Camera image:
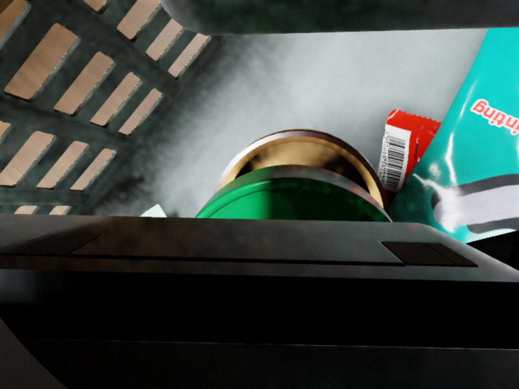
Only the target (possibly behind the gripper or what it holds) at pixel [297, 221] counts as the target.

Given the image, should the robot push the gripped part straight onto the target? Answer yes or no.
No. Tilt the gripped part's back end 10° toward the top of the picture, pivoting on its leading end. Move the gripped part 1.9 mm right and 15.0 mm toward the top of the picture. Then slide it straight on.
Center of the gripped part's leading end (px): (291, 273)
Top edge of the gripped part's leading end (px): (291, 164)
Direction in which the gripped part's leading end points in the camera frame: [0.09, -0.21, 0.97]
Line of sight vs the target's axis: 6°

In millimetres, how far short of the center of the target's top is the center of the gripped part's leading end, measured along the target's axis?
Hard to tell when looking along the axis: probably 6 to 21 mm. A side view would help.
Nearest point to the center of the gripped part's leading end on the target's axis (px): (297, 224)
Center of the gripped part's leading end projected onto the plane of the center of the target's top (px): (291, 266)
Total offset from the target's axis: 15.1 mm
